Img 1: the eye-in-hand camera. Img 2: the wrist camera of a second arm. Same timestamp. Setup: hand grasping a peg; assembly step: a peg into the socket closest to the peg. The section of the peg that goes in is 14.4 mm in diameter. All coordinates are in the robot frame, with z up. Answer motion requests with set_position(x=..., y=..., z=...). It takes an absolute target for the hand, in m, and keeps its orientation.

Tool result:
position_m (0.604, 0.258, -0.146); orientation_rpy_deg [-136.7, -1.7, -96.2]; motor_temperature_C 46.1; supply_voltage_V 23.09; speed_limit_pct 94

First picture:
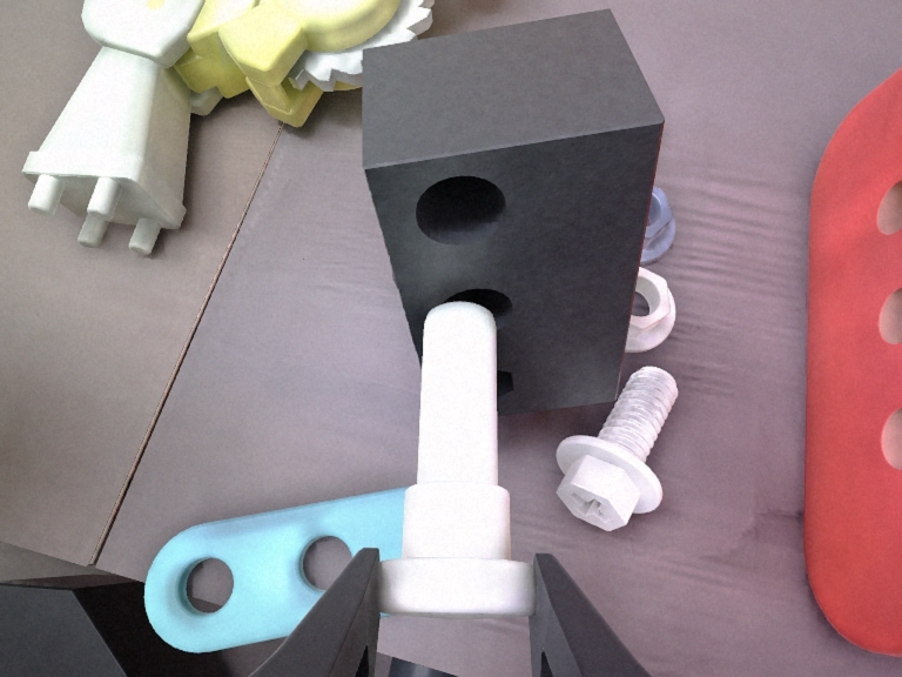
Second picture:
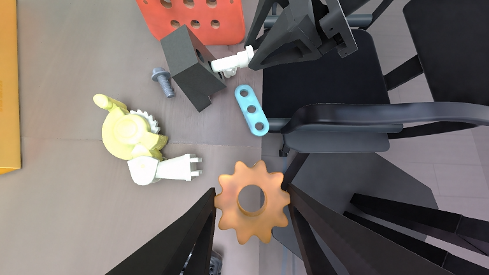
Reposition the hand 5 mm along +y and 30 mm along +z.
set_position(x=0.604, y=0.263, z=-0.116)
